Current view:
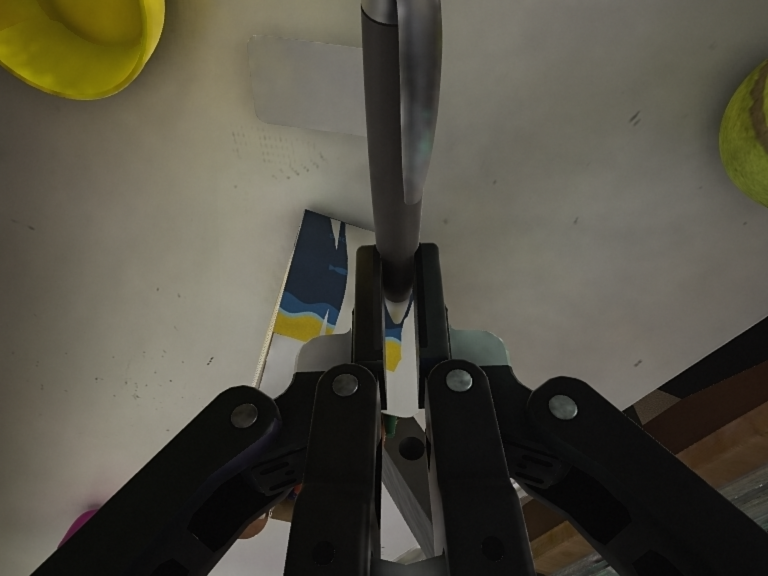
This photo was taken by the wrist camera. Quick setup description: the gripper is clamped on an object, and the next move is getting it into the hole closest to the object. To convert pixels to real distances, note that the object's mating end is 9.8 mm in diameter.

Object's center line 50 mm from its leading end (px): (395, 246)

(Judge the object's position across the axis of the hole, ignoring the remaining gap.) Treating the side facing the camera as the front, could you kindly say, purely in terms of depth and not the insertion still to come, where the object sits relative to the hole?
In front of it
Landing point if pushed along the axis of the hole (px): (396, 454)

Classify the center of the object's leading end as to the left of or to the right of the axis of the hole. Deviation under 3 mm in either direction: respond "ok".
Left

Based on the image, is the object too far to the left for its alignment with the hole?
Yes

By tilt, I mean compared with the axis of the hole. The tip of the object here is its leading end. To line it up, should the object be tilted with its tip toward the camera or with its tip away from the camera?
Tilt it 23.5° with its tip toward the camera.

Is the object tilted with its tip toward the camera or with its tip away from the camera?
It's tilted 23.5° with its tip away from the camera.
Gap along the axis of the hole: 89.3 mm
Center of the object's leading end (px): (397, 319)
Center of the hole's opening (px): (411, 448)
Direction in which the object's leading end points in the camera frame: [0.03, 0.43, 0.90]
